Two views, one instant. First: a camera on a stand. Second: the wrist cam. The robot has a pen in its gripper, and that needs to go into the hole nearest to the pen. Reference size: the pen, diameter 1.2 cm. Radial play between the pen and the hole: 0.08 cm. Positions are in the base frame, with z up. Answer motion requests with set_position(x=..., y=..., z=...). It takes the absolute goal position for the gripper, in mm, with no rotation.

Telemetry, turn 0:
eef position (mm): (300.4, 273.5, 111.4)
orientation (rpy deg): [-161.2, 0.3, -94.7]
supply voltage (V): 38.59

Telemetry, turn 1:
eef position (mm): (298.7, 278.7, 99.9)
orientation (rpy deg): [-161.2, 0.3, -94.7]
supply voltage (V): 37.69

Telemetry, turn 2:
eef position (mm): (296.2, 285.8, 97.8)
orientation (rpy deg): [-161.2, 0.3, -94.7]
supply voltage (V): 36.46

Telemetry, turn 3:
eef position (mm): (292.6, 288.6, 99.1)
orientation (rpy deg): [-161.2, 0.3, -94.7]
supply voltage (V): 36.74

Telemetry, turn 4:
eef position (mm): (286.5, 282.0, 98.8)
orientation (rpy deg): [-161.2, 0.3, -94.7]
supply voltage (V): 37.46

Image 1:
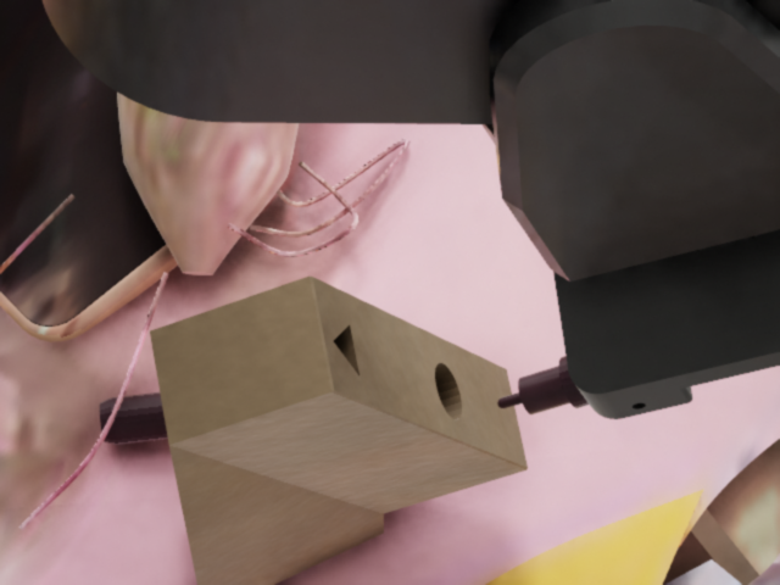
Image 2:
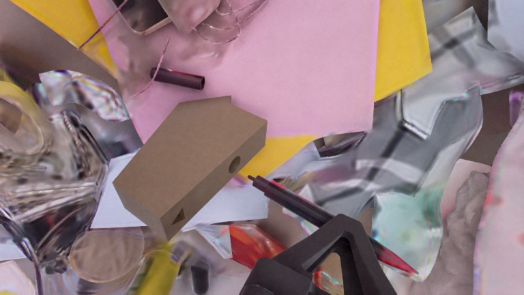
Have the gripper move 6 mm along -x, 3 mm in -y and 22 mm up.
set_position(x=280.5, y=279.0, z=120.8)
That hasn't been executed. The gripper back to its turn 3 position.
set_position(x=292.6, y=288.6, z=99.1)
